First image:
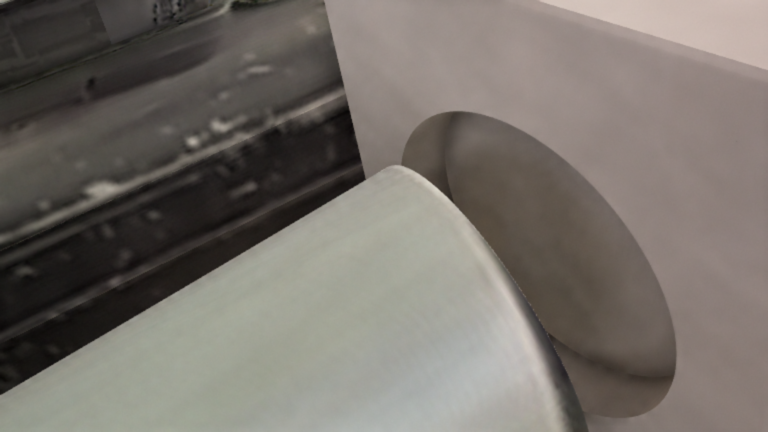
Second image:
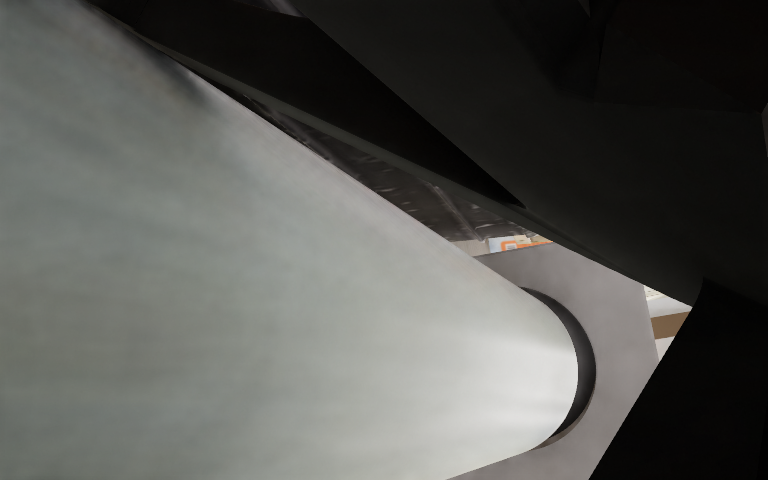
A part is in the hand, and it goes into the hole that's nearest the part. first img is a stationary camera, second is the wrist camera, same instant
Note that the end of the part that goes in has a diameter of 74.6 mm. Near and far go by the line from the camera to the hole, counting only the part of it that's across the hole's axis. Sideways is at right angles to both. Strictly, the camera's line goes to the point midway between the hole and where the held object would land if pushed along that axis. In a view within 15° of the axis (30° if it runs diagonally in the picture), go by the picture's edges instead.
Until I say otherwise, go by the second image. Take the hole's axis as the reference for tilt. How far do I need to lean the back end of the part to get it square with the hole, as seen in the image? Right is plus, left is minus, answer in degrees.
7°
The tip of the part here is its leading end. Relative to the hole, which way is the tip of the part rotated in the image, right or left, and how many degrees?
Right, 7 degrees
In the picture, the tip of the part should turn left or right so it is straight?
left
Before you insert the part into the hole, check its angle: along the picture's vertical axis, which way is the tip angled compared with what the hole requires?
Down
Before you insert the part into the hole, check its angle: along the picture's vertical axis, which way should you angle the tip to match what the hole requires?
Up
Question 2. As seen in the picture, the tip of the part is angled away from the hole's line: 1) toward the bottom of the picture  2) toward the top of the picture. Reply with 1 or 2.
1
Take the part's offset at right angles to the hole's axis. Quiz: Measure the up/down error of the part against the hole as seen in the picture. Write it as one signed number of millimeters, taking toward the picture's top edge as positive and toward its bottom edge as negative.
+0.9 mm
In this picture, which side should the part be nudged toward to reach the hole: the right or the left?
It should be nudged toward the right.
